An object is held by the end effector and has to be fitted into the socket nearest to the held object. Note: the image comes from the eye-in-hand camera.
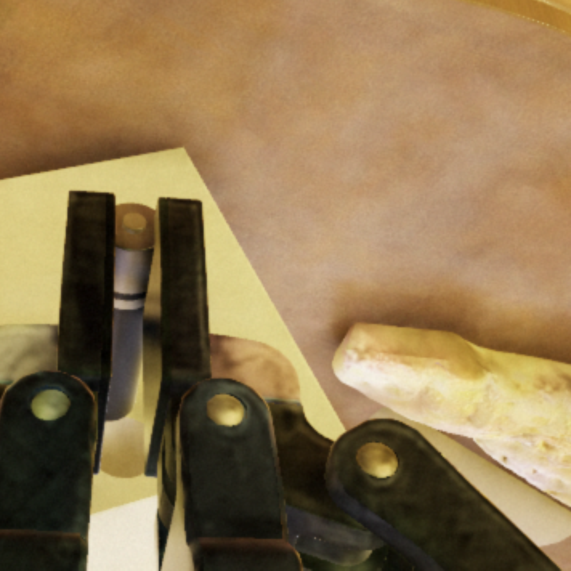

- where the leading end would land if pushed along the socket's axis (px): x=101, y=424
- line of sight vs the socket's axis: 33°
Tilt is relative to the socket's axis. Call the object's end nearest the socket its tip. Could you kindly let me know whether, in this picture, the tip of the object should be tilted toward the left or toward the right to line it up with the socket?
The tip should be tilted toward the left.
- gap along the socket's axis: 8 mm
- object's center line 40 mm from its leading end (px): x=131, y=241
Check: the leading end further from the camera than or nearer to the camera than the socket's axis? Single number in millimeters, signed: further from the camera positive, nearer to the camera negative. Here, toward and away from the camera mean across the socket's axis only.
+4
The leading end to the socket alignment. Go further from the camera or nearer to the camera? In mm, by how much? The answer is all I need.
nearer, 4 mm
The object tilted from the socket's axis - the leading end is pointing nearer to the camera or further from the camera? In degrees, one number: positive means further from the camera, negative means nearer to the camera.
-2
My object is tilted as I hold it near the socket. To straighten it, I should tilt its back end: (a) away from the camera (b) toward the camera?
b
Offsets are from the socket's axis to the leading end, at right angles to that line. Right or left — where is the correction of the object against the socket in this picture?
Right
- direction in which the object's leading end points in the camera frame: [-0.15, 0.70, 0.70]
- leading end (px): x=106, y=399
